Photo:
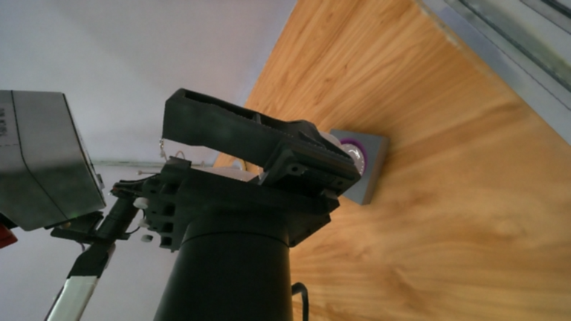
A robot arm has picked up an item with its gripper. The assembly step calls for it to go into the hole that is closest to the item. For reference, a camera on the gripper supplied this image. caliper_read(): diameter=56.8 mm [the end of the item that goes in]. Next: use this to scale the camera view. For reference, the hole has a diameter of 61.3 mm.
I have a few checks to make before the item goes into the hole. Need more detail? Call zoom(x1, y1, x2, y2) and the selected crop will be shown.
zoom(300, 120, 400, 220)
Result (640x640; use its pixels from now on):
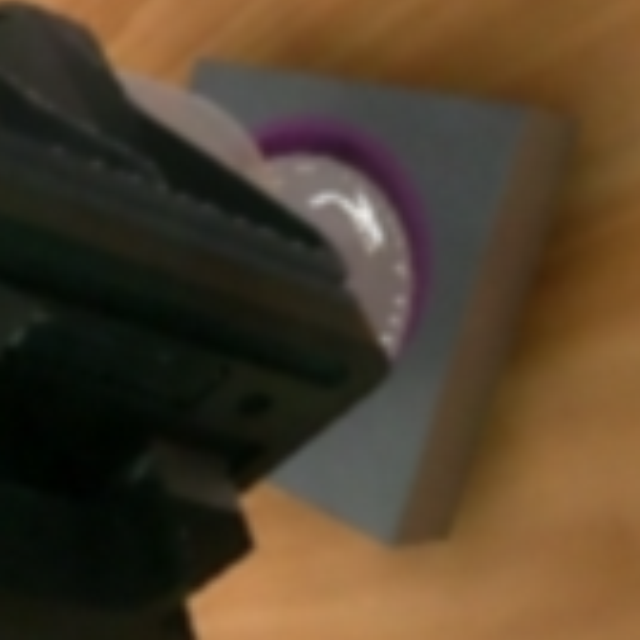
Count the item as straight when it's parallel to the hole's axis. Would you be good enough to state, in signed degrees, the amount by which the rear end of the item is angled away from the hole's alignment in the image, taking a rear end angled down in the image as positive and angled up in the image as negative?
-3.0°
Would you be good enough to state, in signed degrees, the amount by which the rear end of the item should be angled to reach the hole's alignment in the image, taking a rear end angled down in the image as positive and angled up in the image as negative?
+3.0°
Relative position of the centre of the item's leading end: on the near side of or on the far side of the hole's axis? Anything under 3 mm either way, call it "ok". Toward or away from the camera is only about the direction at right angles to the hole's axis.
Near side
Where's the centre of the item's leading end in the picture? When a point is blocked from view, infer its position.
[289, 290]
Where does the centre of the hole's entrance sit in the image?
[287, 263]
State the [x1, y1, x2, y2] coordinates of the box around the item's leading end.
[187, 158, 416, 424]
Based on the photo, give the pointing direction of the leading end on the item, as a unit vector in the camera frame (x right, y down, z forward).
[0.84, 0.11, 0.54]
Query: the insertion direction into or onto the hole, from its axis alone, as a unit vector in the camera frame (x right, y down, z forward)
[0.82, 0.06, 0.56]
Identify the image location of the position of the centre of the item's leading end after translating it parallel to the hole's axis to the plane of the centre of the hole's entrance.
[333, 293]
